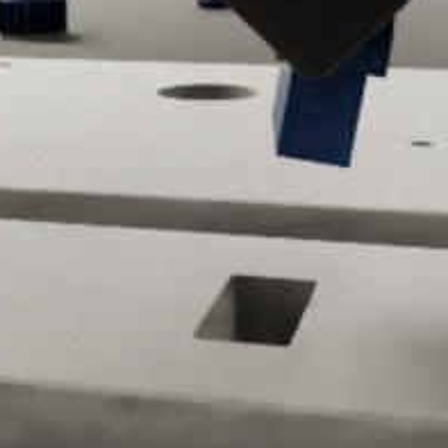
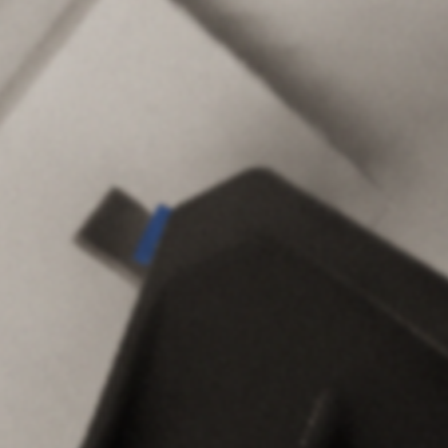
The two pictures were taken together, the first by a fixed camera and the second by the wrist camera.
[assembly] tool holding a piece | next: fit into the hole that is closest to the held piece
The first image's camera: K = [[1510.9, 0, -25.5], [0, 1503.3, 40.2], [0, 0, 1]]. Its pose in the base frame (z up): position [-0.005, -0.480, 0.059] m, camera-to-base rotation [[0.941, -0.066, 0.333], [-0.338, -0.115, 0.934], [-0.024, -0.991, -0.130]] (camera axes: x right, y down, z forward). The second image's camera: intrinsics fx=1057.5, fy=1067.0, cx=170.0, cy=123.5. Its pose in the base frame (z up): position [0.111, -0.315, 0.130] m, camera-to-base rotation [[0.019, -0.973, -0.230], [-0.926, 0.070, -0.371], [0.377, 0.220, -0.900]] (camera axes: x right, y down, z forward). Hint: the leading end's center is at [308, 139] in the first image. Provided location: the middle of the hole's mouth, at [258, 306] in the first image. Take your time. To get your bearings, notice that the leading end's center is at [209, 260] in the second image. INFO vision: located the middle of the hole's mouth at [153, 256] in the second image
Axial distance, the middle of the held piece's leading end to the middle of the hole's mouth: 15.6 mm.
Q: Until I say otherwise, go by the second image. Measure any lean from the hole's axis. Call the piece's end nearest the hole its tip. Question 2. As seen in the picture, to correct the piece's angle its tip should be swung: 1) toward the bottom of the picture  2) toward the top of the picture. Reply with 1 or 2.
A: 2
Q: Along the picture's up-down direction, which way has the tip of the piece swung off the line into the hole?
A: Downward
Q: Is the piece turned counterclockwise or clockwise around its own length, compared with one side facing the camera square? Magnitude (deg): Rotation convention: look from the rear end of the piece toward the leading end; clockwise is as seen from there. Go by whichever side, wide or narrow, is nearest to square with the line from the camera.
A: clockwise, 2°
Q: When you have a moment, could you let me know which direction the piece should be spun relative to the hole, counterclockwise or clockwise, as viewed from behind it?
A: Clockwise
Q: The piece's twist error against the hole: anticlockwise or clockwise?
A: The twist error is anticlockwise.
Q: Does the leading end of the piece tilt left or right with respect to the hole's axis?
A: left
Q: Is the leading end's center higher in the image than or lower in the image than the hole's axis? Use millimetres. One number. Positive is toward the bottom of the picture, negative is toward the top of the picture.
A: -5.0
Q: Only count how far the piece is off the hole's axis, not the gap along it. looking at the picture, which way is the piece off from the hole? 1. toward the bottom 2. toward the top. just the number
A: 2
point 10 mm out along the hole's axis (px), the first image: [258, 202]
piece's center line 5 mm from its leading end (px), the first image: [317, 87]
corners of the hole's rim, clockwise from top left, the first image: [232, 273], [318, 279], [289, 345], [191, 337]
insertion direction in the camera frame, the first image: [0.02, 0.99, 0.13]
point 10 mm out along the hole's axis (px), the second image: [185, 285]
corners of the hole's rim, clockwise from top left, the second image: [114, 183], [230, 270], [190, 325], [71, 241]
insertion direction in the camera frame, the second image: [-0.38, -0.22, 0.90]
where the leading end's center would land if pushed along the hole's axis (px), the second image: [157, 217]
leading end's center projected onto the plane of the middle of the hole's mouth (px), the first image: [307, 301]
